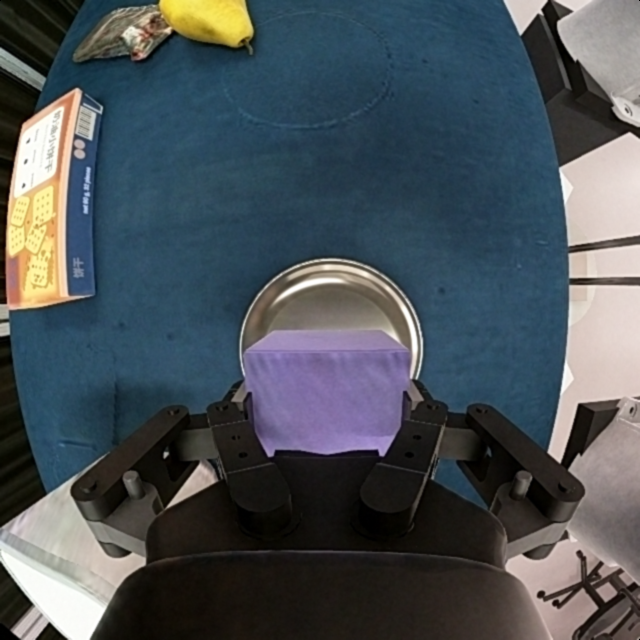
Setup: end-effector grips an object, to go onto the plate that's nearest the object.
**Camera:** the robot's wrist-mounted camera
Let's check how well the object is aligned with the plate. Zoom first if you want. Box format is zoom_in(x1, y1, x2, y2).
zoom_in(190, 230, 500, 540)
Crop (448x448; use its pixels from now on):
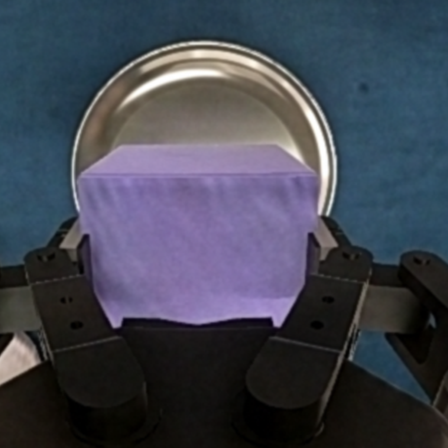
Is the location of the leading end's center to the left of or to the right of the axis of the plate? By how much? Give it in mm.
left, 1.6 mm
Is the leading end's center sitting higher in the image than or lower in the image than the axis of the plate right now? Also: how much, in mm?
lower, 14.4 mm
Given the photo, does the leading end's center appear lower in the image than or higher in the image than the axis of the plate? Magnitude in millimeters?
lower, 14.4 mm
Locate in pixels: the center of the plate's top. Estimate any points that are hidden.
(203, 184)
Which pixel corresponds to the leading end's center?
(200, 225)
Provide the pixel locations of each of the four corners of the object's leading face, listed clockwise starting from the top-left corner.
(119, 144), (279, 143), (274, 295), (126, 296)
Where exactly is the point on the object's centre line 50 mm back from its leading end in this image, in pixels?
(200, 267)
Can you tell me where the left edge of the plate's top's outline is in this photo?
(92, 182)
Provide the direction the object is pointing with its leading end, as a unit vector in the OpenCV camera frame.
[0.02, -0.09, 1.00]
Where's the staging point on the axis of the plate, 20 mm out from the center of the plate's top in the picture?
(204, 193)
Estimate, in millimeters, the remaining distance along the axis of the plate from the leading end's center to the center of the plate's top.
Unclear when looking along the axis: about 7 to 30 mm. A look from the side would settle it.
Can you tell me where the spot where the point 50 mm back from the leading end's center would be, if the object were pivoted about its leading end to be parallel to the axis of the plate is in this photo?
(199, 268)
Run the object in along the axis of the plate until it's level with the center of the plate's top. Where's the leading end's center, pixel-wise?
(200, 212)
